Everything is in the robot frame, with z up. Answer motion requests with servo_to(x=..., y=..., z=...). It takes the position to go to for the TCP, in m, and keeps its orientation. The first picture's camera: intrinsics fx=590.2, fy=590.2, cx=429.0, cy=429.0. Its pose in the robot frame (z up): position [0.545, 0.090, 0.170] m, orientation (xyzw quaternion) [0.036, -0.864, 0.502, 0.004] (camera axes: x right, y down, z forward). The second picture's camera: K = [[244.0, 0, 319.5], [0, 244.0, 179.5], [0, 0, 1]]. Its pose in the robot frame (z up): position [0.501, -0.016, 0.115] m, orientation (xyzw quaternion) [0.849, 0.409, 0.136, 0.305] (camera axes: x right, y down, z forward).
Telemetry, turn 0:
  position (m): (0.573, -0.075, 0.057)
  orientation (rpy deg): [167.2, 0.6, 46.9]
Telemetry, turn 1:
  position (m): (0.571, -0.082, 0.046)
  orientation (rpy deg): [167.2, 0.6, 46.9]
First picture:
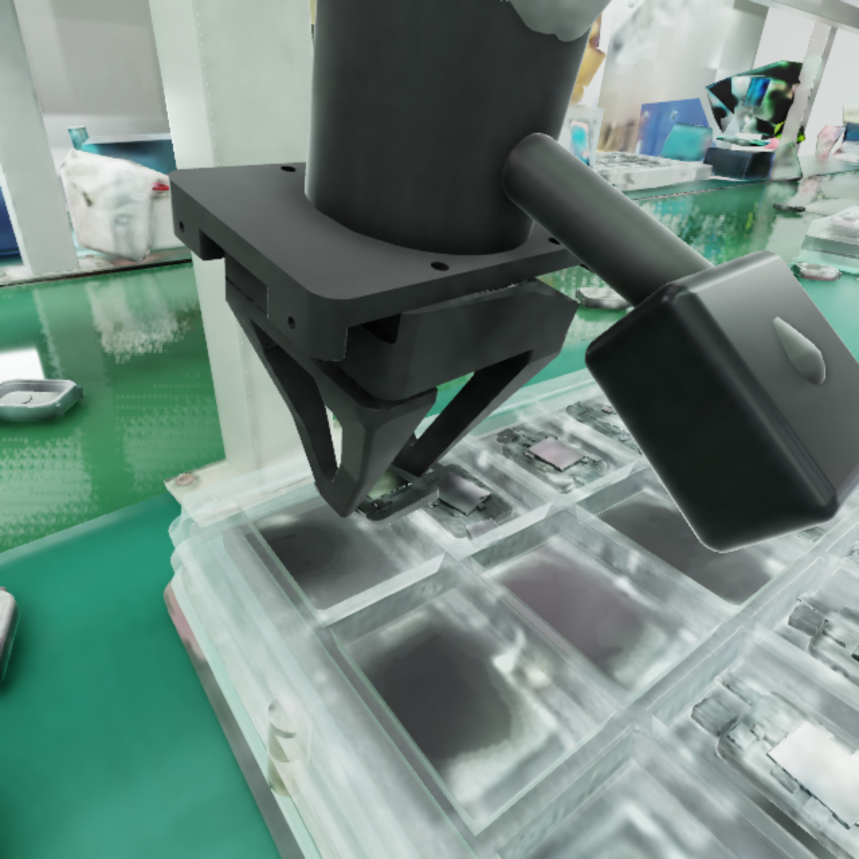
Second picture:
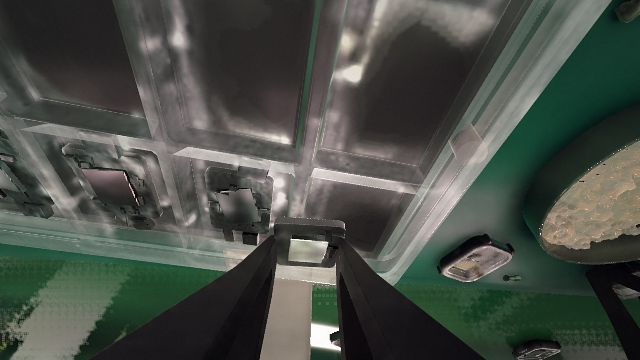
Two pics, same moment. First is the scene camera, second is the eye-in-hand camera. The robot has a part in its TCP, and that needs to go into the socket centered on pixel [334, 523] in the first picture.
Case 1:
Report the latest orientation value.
[167.2, 0.6, 46.9]
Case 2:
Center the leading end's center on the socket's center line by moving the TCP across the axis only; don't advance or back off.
servo_to(x=0.583, y=-0.068, z=0.046)
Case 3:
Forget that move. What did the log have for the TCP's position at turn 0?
(0.573, -0.075, 0.057)
